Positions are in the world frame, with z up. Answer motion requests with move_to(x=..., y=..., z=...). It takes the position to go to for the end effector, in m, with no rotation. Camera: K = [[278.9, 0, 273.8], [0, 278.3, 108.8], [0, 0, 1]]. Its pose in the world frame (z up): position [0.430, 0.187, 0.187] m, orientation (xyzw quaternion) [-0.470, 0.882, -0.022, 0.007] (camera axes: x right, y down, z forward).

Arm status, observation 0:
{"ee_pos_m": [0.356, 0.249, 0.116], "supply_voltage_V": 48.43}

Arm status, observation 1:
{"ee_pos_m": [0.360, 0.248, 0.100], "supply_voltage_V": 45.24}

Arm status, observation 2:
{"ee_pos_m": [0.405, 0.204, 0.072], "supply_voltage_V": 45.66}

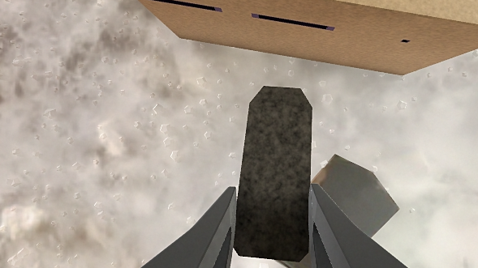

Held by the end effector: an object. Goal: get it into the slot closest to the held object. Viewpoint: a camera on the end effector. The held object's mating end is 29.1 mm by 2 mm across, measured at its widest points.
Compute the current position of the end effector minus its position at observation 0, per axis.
[0.049, -0.045, -0.044]

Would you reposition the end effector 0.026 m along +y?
move_to(x=0.405, y=0.230, z=0.072)
